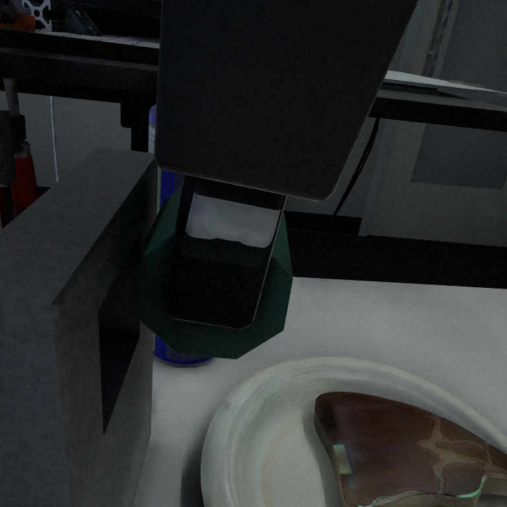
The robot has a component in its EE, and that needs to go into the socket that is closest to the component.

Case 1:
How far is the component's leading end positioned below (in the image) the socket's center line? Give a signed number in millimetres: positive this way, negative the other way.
-21.1
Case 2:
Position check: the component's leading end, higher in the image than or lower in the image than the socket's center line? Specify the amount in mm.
21.1 mm higher
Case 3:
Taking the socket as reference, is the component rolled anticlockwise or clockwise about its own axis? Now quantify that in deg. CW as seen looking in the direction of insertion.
1° anticlockwise
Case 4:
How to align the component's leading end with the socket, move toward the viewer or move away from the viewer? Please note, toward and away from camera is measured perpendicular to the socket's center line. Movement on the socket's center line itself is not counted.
Toward
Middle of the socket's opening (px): [123, 326]
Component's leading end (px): [150, 252]
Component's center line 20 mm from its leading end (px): [221, 259]
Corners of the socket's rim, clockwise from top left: [140, 230], [139, 336], [103, 437], [98, 310]
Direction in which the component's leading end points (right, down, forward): [-0.99, -0.10, -0.05]
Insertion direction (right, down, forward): [-0.99, -0.11, -0.05]
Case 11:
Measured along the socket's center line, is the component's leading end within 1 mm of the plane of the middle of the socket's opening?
No
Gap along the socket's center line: 4.4 mm
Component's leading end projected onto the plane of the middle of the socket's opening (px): [135, 251]
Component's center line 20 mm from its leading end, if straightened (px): [221, 260]
